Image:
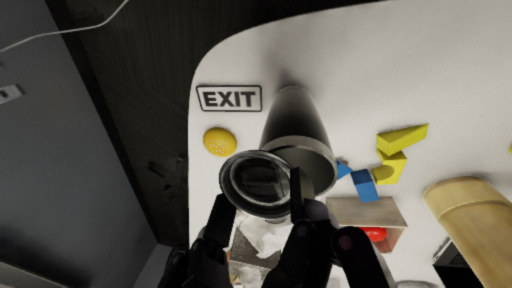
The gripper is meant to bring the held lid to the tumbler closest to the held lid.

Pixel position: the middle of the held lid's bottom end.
[262, 180]
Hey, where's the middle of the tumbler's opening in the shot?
[294, 176]
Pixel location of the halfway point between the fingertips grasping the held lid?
[260, 181]
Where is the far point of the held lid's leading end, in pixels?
[261, 206]
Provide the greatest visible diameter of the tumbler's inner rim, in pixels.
77
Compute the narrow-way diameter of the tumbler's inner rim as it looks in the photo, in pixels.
50
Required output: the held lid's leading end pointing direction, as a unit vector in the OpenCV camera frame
[0.27, -0.47, 0.84]
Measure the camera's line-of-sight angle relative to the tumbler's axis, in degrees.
50
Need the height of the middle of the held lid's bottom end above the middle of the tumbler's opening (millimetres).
7
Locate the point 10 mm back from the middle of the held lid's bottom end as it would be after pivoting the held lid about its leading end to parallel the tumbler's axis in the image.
[260, 190]
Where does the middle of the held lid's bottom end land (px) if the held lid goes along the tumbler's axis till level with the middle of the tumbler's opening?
[263, 174]
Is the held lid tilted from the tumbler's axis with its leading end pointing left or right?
Right
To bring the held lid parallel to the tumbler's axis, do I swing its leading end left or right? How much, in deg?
6° left
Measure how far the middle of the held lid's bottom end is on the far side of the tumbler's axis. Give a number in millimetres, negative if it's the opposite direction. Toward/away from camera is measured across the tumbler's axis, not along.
1
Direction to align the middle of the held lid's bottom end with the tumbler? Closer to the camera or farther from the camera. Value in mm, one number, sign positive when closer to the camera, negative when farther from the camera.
1
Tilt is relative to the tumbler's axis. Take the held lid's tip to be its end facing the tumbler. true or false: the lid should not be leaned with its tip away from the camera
true
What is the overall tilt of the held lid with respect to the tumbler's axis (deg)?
12
